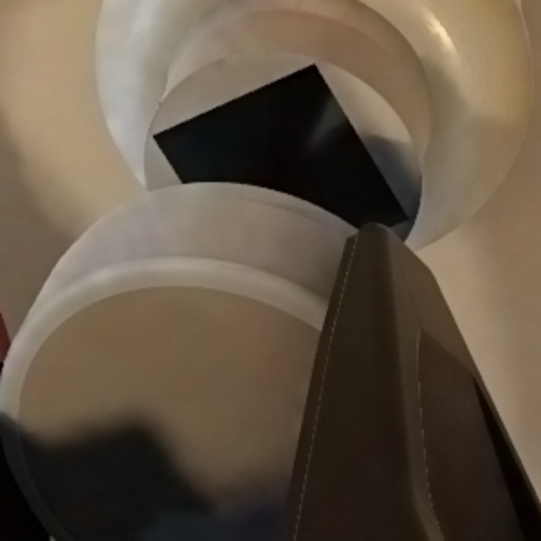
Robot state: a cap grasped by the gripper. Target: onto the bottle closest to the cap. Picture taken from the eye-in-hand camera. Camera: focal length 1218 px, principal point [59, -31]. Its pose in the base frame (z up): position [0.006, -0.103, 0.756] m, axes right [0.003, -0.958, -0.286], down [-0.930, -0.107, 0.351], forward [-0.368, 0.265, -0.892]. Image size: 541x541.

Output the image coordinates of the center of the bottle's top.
[278, 177]

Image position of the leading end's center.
[238, 358]

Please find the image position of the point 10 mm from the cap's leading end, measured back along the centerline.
[218, 427]

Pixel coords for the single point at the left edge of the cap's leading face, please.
[52, 298]

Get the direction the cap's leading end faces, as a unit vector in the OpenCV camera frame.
[0.30, -0.33, 0.89]

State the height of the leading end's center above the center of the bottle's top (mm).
24.1 mm

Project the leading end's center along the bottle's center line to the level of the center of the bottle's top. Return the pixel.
[271, 223]

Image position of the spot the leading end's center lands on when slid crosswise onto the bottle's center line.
[246, 305]

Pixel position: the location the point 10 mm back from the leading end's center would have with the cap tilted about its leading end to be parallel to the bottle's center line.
[220, 429]

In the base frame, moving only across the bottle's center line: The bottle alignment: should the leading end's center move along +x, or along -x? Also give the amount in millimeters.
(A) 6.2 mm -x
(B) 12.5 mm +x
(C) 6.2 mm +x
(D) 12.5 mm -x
C

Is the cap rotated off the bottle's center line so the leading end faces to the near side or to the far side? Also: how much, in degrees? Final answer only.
Far side, 1°

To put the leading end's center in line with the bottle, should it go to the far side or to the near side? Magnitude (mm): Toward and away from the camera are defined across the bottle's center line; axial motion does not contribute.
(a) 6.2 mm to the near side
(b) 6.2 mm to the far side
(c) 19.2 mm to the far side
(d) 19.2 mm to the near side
a

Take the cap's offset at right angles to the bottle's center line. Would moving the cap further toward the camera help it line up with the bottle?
Yes

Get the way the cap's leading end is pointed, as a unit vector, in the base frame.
[-0.02, -0.02, -1.00]

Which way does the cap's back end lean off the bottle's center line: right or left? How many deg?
Left, 1°

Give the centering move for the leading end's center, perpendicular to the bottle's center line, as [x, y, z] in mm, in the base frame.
[6.2, -0.4, 0.0]
